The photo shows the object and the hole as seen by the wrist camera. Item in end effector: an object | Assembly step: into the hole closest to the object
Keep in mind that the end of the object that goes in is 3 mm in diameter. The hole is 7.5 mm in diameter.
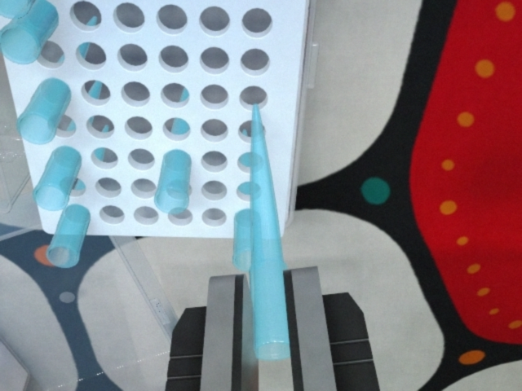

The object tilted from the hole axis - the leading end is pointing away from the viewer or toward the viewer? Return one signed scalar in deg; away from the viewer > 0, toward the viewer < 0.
-14.8

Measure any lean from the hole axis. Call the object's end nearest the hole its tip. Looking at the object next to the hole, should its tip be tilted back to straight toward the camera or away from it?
Its tip should be tilted back away from the camera.

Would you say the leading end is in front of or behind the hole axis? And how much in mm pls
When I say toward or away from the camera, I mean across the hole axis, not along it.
behind, 1.8 mm

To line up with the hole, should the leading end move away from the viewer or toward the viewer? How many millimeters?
toward, 1.8 mm

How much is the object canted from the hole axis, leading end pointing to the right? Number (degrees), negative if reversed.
-2.1

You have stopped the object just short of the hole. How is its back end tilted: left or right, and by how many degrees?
Right, 2.1°

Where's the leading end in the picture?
(255, 105)

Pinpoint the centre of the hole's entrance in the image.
(253, 99)

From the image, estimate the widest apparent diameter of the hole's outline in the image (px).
28 px

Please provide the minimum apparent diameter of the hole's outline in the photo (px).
25 px

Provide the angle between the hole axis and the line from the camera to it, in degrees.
27.6°

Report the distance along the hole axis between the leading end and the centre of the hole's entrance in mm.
0.3 mm

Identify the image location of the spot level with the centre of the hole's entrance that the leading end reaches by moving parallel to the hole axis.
(255, 104)

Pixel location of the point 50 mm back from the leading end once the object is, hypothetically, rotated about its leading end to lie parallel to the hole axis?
(258, 221)

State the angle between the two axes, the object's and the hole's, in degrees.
14.9°
